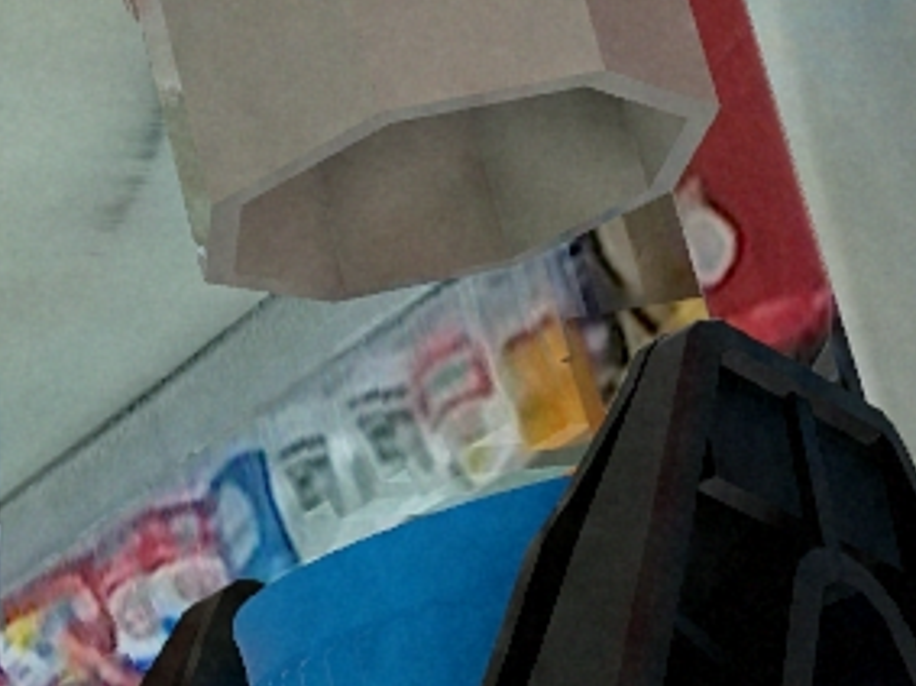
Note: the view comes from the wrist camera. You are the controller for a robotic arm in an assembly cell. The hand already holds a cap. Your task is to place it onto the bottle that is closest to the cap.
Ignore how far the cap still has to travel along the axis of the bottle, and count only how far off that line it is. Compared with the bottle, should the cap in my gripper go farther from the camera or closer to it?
It should go closer to the camera.

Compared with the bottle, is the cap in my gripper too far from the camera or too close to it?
It's too far from the camera.
